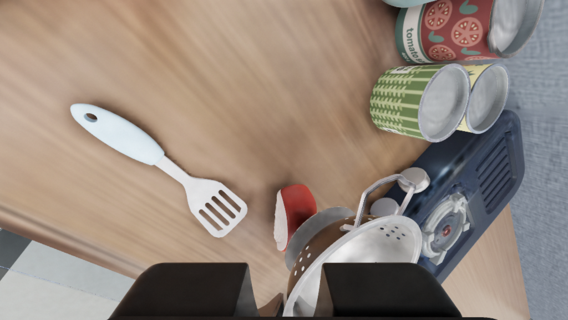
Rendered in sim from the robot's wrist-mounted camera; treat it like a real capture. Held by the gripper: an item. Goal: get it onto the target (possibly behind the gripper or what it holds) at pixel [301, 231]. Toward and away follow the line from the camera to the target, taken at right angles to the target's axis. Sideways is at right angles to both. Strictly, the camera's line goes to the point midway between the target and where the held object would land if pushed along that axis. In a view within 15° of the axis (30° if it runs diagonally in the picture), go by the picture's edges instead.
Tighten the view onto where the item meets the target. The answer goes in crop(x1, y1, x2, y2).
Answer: crop(240, 150, 380, 290)
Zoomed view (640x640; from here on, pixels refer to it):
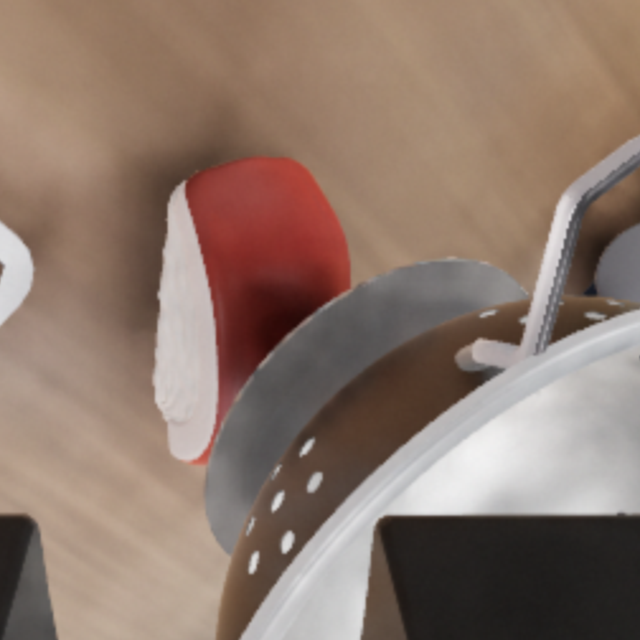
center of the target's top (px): x=280, y=374
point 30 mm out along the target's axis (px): x=379, y=486
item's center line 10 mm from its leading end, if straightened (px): x=417, y=461
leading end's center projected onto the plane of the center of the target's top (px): x=302, y=341
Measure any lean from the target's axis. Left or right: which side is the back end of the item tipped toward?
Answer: Left
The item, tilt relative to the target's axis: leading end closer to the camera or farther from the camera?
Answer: closer
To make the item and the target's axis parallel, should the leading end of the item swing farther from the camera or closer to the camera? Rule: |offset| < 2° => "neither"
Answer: farther
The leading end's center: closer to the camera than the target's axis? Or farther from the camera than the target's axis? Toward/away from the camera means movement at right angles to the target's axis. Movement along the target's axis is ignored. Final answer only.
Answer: closer
